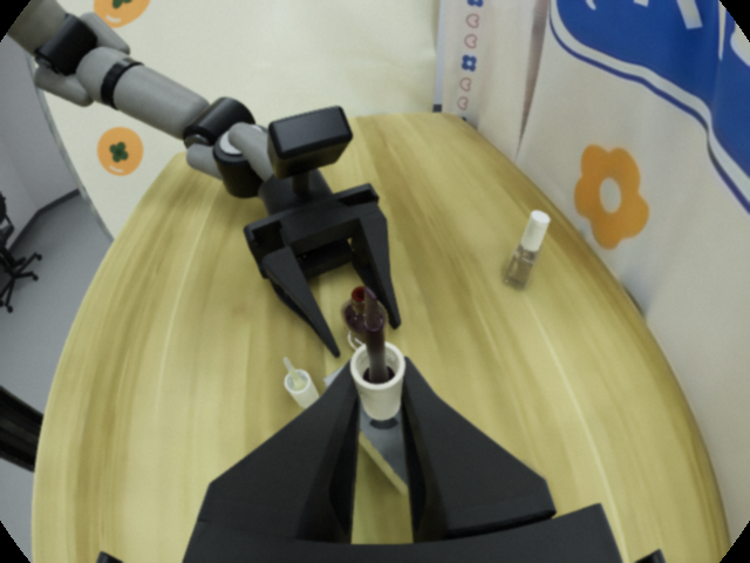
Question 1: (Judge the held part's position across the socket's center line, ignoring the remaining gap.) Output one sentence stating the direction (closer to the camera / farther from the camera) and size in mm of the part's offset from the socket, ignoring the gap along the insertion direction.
The part is 2 mm farther from the camera.
